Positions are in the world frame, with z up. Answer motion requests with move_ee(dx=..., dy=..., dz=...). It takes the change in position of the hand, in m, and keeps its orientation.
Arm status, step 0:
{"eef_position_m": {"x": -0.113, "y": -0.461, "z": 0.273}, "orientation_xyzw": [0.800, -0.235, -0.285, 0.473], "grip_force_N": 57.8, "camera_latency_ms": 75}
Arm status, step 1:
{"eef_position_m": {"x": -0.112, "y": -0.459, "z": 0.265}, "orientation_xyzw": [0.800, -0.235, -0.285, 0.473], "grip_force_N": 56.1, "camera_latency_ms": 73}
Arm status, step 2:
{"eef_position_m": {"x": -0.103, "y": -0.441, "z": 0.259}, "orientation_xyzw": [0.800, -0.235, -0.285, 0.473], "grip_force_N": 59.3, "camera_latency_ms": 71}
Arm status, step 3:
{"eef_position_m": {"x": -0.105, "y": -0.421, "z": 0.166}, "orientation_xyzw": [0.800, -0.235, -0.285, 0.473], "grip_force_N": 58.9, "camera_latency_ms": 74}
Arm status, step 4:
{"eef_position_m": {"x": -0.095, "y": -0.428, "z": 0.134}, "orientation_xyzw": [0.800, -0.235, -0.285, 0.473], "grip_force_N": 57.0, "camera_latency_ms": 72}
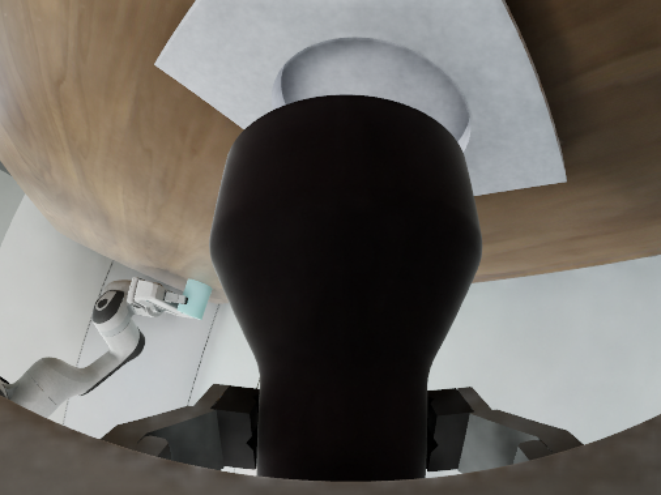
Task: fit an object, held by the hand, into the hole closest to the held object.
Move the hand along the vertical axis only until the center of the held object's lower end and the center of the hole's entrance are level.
move_ee(dx=0.000, dy=0.000, dz=-0.033)
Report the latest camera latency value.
72 ms
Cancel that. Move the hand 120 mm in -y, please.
move_ee(dx=0.000, dy=-0.120, dz=0.000)
